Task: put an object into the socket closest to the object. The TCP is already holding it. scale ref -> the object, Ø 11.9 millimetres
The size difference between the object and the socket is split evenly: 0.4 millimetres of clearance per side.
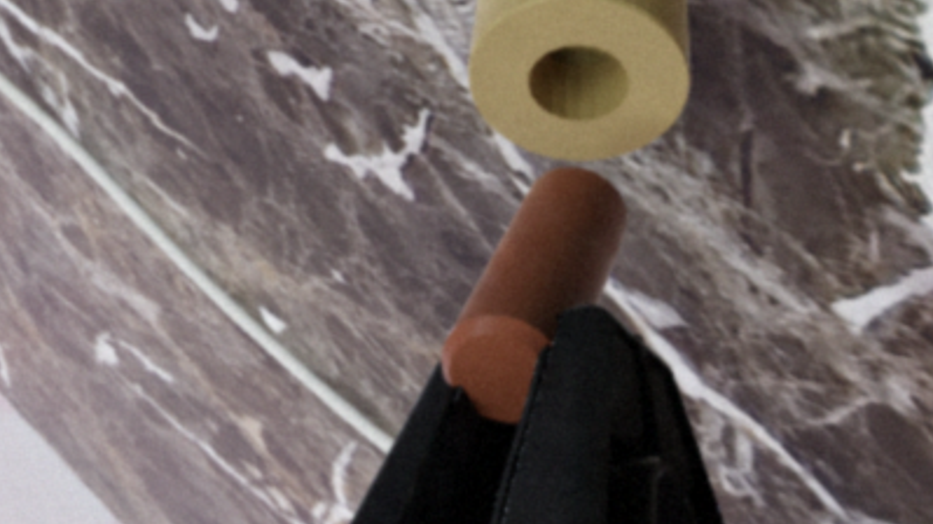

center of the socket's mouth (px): (578, 84)
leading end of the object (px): (578, 209)
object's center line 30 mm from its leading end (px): (505, 365)
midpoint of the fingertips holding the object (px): (551, 372)
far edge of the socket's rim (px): (577, 120)
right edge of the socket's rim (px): (630, 86)
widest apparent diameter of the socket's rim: 101 px
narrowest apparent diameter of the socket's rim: 74 px
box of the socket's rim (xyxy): [528, 46, 629, 120]
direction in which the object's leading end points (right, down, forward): [0.20, -0.38, 0.90]
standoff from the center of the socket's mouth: 22 mm
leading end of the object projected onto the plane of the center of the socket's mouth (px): (583, 80)

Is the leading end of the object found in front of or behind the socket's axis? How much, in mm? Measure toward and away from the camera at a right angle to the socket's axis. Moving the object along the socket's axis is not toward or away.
in front, 1 mm

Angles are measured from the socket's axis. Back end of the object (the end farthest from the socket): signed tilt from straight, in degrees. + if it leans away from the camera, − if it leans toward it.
-18°

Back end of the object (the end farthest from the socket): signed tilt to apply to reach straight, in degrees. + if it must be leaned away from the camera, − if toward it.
18°
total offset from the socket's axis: 1 mm
